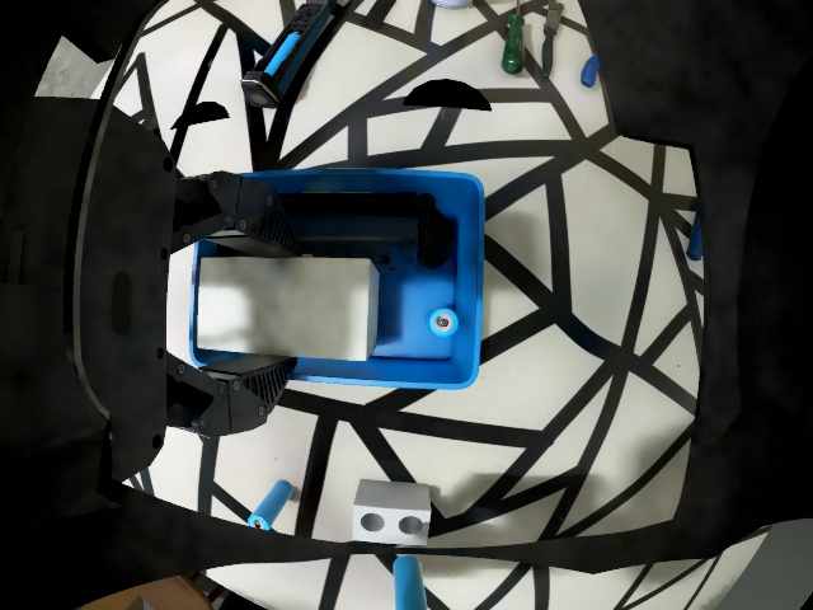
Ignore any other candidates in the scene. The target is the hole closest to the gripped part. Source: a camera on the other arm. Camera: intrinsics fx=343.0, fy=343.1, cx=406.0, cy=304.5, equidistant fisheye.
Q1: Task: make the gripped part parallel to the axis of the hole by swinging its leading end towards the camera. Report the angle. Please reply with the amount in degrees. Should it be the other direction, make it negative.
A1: -0.4
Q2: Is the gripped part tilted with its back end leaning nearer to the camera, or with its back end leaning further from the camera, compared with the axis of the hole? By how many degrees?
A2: 0.4° further
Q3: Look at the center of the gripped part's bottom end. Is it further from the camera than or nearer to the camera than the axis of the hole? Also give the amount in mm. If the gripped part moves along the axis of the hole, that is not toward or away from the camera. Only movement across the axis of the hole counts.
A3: 0 mm
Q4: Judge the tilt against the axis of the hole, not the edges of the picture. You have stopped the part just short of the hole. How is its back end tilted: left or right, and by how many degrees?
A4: Right, 3.4°
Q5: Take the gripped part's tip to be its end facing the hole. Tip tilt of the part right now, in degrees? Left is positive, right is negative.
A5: +3.4°
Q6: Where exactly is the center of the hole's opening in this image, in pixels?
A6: (410, 525)
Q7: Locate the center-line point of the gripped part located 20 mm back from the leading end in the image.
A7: (408, 583)
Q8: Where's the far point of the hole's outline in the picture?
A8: (410, 534)
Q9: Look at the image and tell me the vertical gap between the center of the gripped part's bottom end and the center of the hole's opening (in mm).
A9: 49
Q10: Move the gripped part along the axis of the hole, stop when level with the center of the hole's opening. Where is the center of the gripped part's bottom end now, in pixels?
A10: (406, 525)
